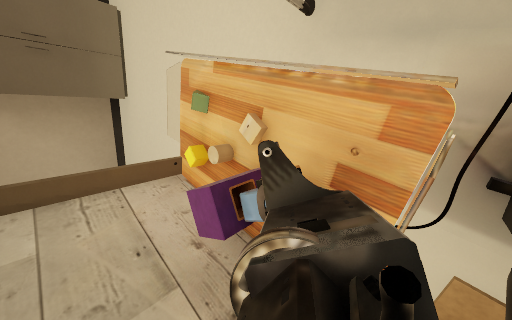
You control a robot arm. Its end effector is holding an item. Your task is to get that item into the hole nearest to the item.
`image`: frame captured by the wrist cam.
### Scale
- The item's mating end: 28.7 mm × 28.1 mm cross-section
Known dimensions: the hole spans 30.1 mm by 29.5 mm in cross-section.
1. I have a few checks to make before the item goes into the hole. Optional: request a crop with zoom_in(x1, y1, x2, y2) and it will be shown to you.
zoom_in(190, 150, 290, 250)
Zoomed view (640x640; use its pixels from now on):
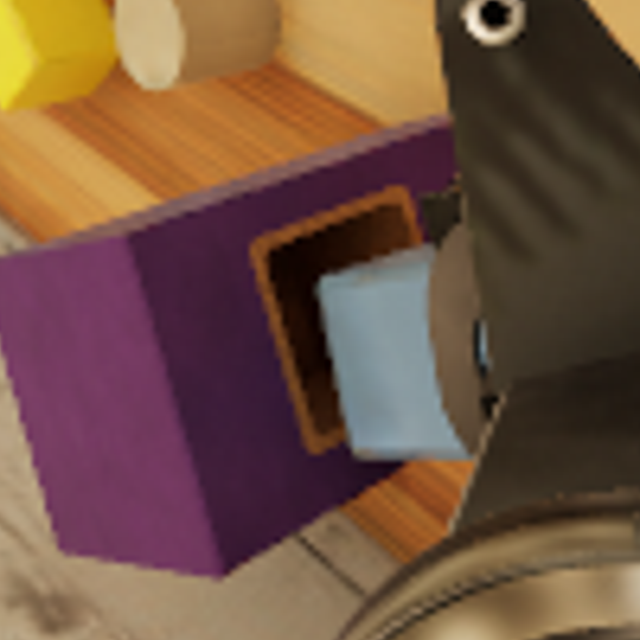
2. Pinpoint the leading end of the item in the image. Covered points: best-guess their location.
[389, 345]
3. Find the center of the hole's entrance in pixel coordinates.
[360, 312]
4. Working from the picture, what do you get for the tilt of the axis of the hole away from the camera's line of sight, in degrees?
40
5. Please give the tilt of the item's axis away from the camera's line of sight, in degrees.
45
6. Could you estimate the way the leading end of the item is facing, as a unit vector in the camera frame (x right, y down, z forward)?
[-0.72, 0.20, 0.66]
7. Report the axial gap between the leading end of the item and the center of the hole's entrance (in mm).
1.1
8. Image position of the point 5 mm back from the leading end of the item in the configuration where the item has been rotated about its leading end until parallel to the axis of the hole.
[410, 344]
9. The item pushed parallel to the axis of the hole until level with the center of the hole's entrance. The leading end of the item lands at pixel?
[385, 345]
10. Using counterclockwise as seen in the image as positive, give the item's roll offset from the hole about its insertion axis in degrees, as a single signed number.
-6
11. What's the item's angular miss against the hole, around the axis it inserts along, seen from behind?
6 degrees clockwise
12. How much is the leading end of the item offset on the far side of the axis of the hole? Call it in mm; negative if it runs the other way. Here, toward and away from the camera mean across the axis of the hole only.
4.8
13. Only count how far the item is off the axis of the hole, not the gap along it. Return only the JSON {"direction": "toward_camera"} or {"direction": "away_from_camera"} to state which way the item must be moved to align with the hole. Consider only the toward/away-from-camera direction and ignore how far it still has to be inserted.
{"direction": "toward_camera"}
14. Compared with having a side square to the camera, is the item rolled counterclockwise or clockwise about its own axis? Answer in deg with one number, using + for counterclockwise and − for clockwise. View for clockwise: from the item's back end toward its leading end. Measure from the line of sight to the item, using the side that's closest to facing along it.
12
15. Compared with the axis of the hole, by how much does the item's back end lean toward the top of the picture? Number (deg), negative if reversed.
0
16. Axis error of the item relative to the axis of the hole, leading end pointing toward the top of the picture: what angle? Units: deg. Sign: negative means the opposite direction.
0
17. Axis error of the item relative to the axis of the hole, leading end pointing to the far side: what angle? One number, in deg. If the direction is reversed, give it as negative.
-3
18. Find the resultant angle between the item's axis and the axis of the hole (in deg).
3
